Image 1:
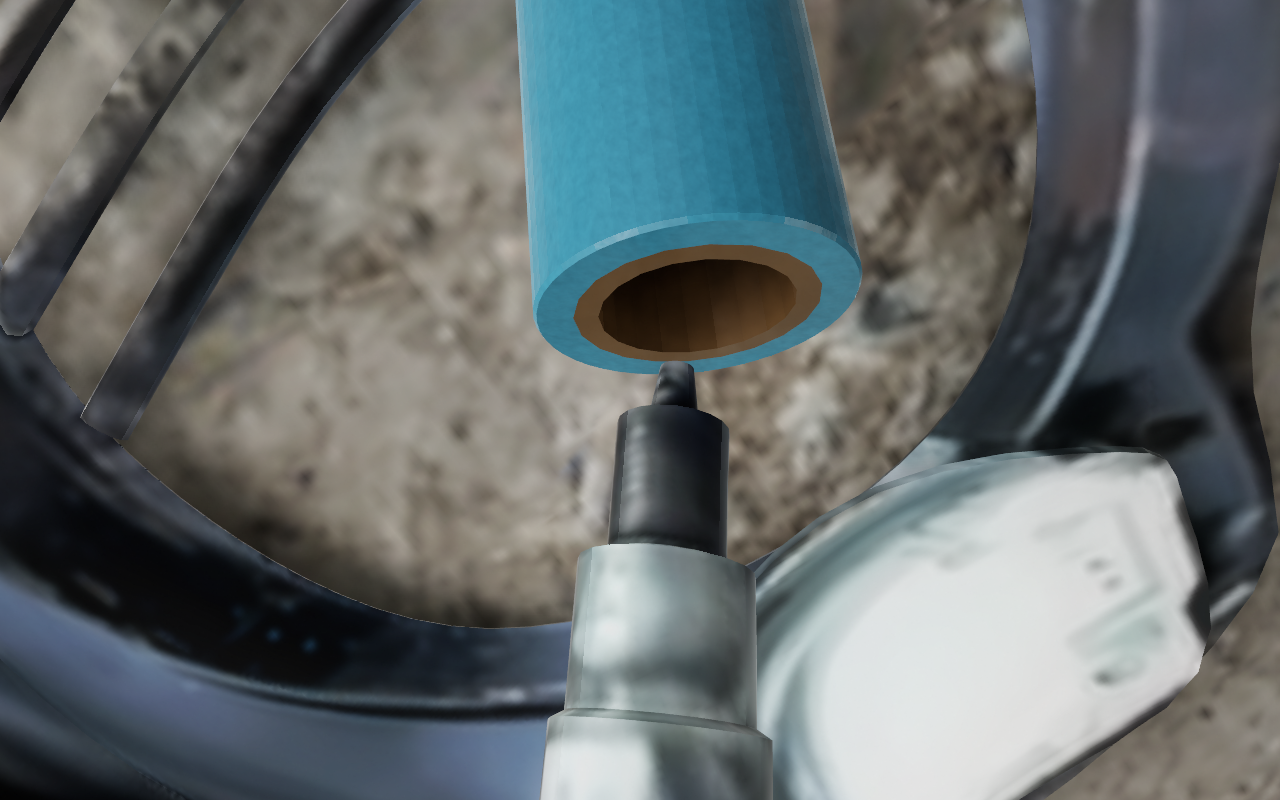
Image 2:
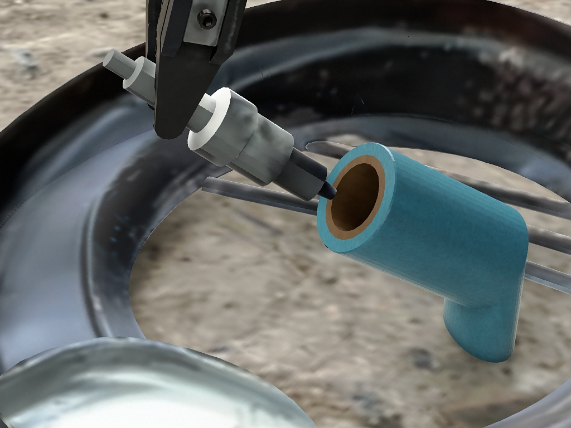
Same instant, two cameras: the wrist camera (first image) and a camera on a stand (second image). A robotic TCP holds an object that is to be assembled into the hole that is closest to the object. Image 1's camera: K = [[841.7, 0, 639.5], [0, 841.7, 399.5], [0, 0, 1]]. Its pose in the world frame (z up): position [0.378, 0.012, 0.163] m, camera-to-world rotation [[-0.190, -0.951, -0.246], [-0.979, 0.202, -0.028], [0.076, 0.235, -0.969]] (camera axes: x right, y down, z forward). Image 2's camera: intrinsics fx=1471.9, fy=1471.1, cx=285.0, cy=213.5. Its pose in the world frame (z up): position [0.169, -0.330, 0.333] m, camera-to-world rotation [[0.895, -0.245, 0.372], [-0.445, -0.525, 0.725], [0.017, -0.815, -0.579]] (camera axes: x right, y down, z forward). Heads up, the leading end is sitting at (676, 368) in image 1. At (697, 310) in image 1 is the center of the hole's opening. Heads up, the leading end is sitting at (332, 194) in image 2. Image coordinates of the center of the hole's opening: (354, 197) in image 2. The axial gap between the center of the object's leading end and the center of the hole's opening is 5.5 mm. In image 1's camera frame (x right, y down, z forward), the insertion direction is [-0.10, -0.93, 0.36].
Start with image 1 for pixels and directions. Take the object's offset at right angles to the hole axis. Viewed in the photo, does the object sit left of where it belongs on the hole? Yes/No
Yes

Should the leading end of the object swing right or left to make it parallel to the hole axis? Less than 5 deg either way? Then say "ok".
Left

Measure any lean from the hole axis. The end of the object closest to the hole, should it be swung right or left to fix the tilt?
It should be swung left.

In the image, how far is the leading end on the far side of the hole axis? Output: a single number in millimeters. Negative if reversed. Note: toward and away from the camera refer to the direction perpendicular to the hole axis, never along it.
3

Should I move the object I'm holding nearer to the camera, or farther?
I should move it nearer.

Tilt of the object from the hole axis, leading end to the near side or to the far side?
Far side

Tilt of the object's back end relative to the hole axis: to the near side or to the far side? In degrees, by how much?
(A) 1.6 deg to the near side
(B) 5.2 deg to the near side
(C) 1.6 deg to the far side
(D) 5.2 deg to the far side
B

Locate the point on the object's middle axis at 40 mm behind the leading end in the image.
(660, 740)

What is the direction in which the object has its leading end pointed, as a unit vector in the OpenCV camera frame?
[0.06, -0.90, 0.43]

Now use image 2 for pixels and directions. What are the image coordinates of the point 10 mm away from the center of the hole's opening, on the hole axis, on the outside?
(331, 186)

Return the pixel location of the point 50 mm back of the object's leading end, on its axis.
(208, 117)

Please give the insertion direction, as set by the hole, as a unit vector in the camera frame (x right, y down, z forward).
[0.76, 0.32, 0.56]

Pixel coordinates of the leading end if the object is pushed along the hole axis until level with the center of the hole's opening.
(345, 200)

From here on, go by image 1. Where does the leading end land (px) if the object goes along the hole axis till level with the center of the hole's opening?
(671, 325)
